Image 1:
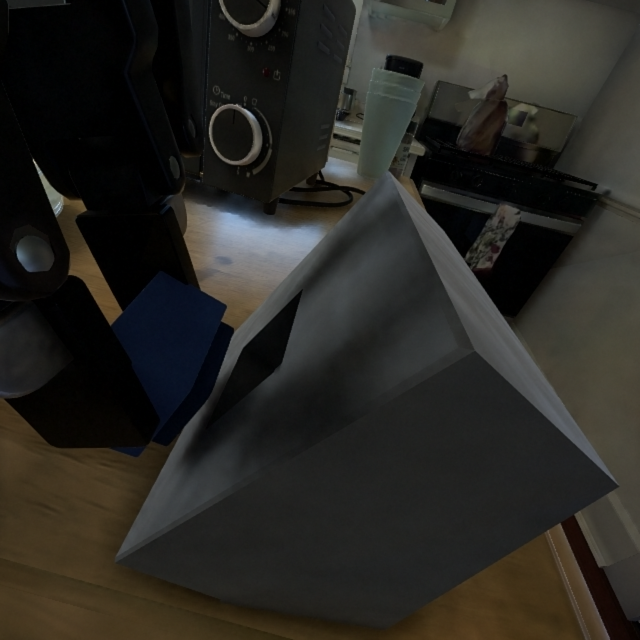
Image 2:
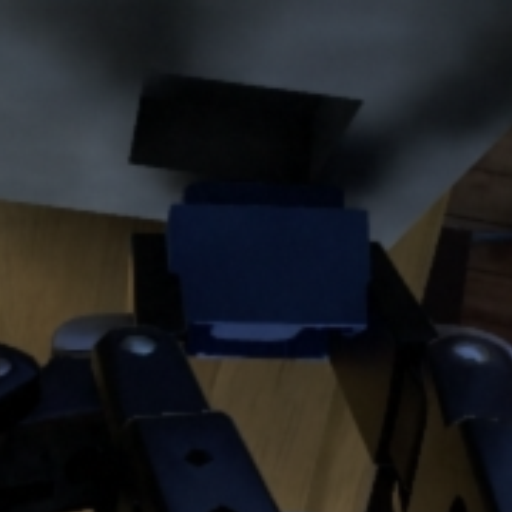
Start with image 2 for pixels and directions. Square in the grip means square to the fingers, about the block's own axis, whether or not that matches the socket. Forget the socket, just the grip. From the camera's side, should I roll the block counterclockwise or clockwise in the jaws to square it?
clockwise
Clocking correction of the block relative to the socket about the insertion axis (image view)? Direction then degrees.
CW 3 deg
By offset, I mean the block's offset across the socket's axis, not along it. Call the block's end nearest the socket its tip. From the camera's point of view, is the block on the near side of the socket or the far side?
The far side.
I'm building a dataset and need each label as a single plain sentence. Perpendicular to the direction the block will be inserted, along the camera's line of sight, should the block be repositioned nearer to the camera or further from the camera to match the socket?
It should be repositioned nearer to the camera.
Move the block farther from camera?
No
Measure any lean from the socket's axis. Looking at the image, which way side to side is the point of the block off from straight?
Left
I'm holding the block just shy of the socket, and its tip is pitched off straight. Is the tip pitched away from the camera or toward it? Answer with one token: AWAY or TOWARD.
TOWARD
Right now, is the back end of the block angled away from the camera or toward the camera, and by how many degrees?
Away from the camera, 4 degrees
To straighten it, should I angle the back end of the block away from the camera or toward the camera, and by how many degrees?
Toward the camera, 4 degrees
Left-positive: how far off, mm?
-4.2 mm
